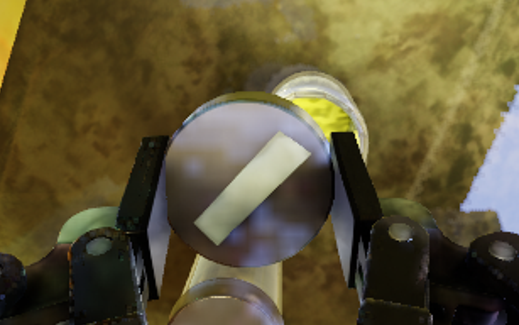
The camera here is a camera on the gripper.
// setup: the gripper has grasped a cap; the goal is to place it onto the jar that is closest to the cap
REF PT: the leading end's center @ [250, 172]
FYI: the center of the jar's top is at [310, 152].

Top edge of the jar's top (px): [310, 92]
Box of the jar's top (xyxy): [252, 94, 368, 207]
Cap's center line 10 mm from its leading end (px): [249, 183]
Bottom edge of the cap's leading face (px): [252, 250]
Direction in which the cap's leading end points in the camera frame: [-0.03, -0.20, 0.98]
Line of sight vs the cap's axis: 16°
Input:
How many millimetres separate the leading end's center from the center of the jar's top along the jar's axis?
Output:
Can't tell exactly from nearly end-on: probably 16 to 35 mm. A look from the side would help.
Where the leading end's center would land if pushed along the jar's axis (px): [257, 149]
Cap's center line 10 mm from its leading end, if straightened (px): [248, 182]
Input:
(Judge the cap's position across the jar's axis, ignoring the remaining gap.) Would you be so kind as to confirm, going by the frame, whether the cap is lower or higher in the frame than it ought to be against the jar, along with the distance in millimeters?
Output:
Higher, 1.0 mm
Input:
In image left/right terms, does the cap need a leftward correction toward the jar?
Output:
No
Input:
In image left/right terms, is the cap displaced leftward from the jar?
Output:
Yes
